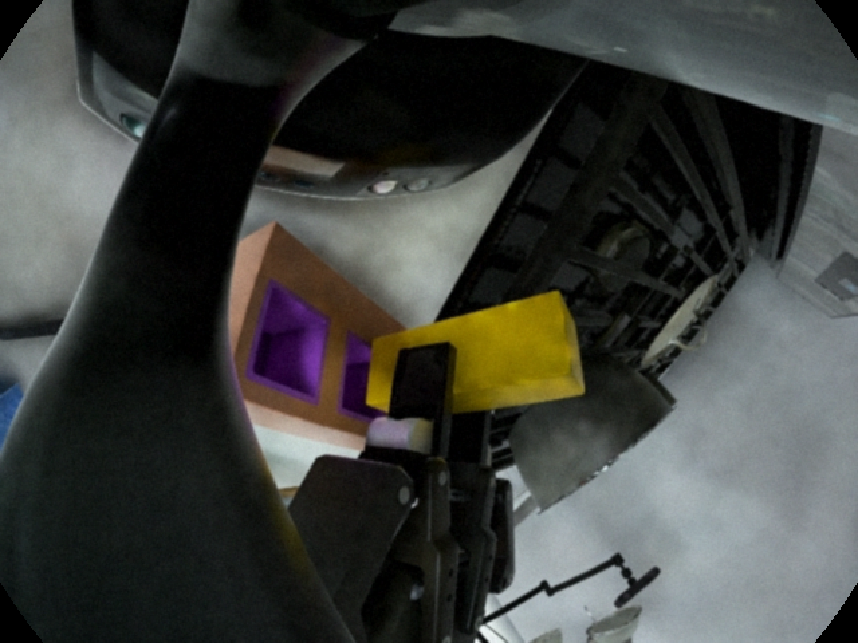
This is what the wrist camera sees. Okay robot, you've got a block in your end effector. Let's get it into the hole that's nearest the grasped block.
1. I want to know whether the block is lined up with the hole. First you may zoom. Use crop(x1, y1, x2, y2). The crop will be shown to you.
crop(350, 160, 690, 500)
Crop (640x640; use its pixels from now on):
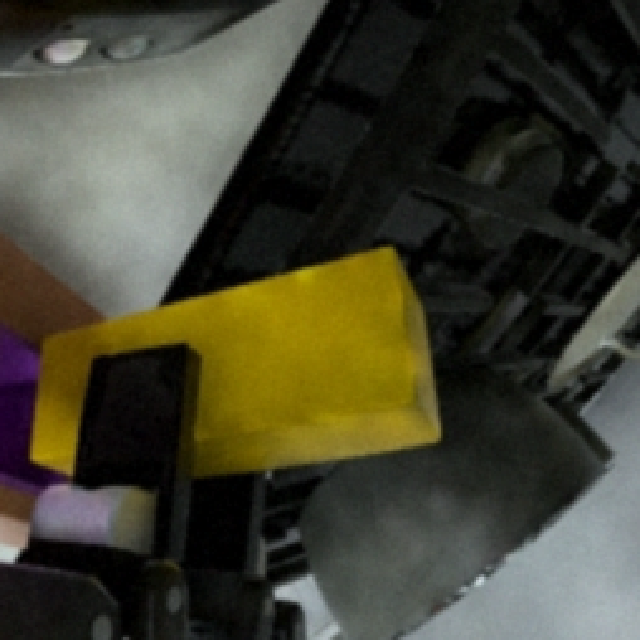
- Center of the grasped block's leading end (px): (73,415)
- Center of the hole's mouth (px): (31,416)
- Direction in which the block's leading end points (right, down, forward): [-0.84, 0.23, 0.49]
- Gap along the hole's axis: 7.5 mm
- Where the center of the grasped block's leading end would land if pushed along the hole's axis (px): (46,418)
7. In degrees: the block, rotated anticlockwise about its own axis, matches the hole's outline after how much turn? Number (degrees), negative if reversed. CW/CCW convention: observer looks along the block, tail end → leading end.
+1
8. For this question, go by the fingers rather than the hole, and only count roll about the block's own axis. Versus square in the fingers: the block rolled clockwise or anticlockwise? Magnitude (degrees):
1° anticlockwise
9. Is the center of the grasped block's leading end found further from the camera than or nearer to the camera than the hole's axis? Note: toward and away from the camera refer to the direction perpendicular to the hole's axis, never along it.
Further
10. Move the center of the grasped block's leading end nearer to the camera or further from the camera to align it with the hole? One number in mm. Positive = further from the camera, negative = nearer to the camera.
-6.1
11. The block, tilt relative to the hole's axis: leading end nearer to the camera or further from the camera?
Further
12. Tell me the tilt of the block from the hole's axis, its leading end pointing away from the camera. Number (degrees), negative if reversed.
+6
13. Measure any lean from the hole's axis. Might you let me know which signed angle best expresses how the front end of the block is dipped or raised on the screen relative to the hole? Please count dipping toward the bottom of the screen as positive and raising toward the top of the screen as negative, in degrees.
+2°
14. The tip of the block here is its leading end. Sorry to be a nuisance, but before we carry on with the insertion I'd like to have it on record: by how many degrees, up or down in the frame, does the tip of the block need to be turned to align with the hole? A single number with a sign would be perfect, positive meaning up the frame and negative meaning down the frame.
+2°
